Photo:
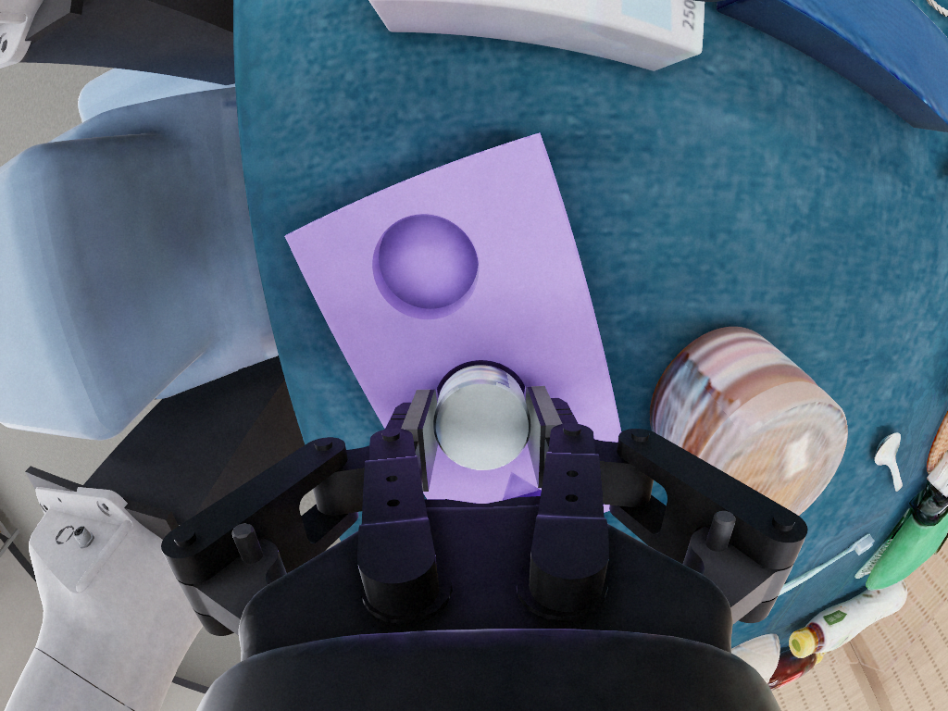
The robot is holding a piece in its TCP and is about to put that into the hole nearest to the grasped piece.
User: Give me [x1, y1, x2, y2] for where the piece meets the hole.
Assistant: [380, 320, 550, 490]
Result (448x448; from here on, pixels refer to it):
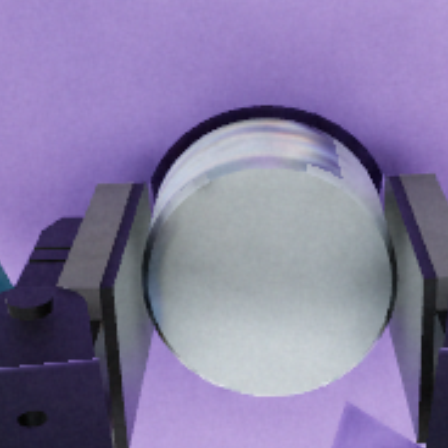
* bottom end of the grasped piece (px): x=268, y=232
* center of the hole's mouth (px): x=268, y=217
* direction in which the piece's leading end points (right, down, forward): [0.00, -0.27, 0.96]
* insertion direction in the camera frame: [-0.01, -0.45, 0.90]
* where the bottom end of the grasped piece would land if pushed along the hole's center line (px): x=267, y=218
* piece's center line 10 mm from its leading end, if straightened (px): x=270, y=272

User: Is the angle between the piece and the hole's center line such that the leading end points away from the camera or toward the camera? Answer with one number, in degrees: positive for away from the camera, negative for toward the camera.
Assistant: 11

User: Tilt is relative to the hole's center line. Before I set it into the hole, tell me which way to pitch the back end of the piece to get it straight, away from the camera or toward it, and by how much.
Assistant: Away from the camera by 11°
